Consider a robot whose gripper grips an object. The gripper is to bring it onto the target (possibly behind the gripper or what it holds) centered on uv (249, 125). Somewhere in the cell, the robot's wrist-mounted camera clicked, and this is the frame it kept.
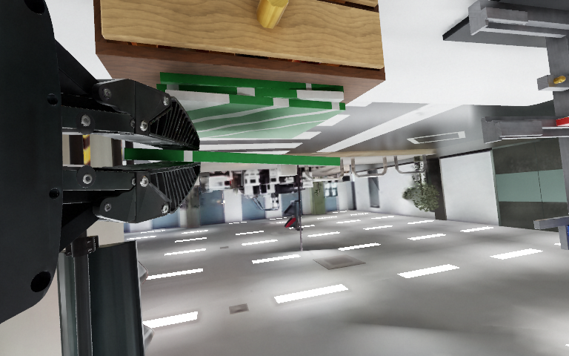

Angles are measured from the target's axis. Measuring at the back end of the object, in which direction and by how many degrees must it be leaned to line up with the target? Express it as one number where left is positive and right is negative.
-5.3°
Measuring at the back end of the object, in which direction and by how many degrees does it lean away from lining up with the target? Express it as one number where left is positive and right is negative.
+5.3°
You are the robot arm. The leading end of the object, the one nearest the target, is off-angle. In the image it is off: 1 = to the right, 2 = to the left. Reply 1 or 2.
1
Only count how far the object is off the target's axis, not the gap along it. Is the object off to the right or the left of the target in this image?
The left
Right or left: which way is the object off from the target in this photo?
It's off to the left.
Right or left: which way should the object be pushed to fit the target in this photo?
It should be pushed to the right.
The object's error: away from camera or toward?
Toward the camera.
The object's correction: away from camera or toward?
Away from the camera.
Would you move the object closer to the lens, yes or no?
No
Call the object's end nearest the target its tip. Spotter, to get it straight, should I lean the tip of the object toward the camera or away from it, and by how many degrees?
Away from the camera, 7.5°
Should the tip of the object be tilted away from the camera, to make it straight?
Yes
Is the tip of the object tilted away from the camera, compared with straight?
No
